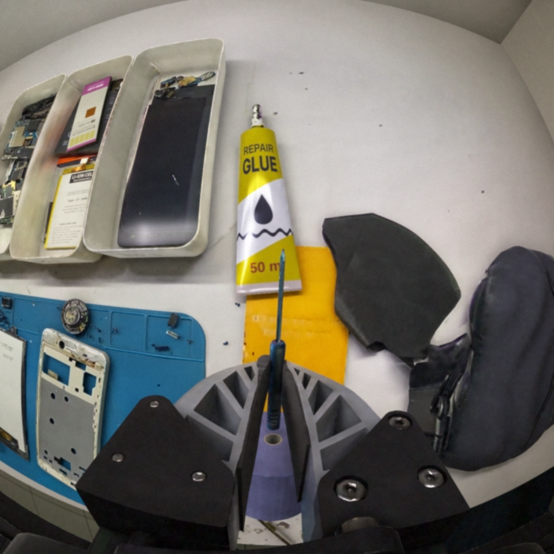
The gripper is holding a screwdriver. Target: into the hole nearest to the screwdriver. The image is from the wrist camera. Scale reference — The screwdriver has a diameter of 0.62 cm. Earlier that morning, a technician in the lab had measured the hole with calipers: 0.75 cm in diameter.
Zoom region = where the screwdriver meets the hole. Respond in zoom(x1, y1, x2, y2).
zoom(220, 360, 320, 460)
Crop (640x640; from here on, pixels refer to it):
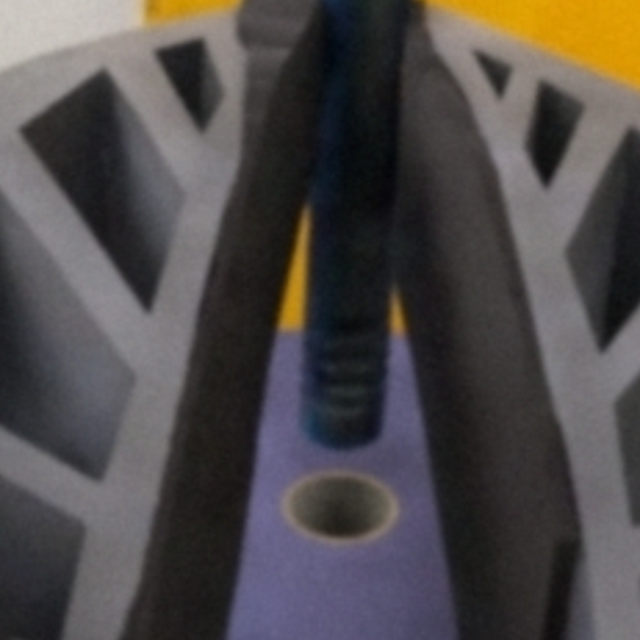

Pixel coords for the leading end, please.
[341, 427]

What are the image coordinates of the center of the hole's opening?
[340, 506]

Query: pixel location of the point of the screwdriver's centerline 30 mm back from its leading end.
[361, 90]

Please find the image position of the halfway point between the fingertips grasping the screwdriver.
[358, 132]

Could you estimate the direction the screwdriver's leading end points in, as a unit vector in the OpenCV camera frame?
[-0.05, 0.97, 0.23]

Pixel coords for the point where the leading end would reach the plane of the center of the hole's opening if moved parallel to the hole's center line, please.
[336, 503]

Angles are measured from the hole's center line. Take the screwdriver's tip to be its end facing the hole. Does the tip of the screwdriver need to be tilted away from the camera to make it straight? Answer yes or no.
no

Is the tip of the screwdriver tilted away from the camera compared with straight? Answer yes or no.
yes

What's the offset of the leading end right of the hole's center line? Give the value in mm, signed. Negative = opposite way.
-0.3

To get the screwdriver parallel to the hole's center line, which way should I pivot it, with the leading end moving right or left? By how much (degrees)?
0.0°

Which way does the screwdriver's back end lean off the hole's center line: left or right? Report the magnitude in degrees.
0.0°
